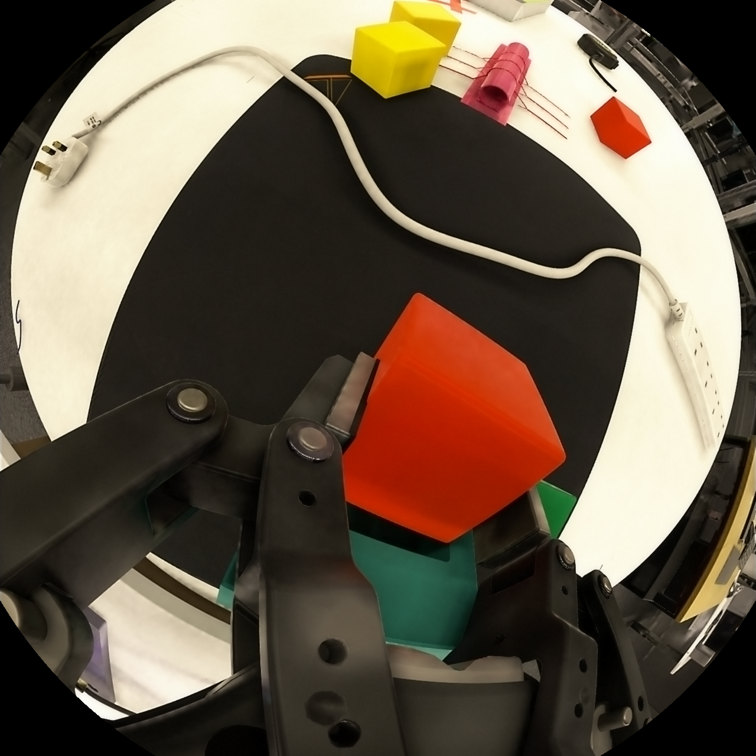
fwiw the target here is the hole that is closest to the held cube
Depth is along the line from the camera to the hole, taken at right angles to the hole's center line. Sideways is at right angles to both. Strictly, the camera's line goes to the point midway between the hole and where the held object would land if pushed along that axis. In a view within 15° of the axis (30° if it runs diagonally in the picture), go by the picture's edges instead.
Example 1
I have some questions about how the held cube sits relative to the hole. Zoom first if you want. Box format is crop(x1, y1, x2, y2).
crop(170, 240, 520, 590)
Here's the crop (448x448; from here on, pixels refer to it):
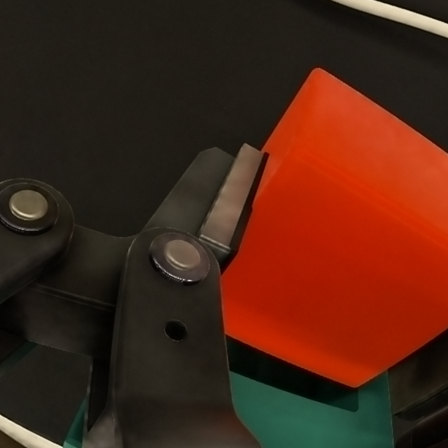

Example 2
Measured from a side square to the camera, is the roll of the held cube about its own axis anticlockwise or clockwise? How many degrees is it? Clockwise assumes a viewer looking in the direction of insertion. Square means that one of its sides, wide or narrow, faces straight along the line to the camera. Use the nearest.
23 degrees anticlockwise

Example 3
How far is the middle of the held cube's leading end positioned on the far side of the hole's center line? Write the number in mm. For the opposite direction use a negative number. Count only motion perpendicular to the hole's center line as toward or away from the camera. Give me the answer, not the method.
6

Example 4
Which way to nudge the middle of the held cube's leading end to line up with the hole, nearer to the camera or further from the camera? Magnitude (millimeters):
6 mm nearer

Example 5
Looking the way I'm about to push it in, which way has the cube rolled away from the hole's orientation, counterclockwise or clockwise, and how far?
Clockwise, 2°.

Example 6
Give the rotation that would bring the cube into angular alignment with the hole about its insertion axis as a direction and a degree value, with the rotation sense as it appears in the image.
anticlockwise 2 deg

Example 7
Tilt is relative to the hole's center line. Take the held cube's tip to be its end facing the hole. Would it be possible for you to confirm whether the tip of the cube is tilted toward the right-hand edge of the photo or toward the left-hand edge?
It is tilted toward the left-hand edge.

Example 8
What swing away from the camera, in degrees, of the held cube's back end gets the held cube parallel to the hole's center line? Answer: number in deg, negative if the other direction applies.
3

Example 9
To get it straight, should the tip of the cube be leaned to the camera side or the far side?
Lean it 3° to the camera side.

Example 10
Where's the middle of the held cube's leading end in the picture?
(288, 285)

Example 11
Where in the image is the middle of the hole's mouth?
(280, 306)

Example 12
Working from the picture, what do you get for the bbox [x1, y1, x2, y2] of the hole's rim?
[166, 213, 358, 414]

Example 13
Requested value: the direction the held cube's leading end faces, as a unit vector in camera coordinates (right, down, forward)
[-0.48, 0.71, 0.52]

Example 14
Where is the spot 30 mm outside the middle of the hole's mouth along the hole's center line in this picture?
(345, 232)

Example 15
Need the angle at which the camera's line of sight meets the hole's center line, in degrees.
48

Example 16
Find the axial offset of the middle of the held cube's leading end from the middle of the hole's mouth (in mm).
2

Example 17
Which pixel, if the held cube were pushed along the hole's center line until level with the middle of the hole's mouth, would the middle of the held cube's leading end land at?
(284, 290)

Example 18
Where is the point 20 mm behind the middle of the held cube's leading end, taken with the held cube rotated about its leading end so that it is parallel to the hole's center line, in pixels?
(327, 238)

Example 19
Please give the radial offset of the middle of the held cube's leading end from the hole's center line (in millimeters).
7
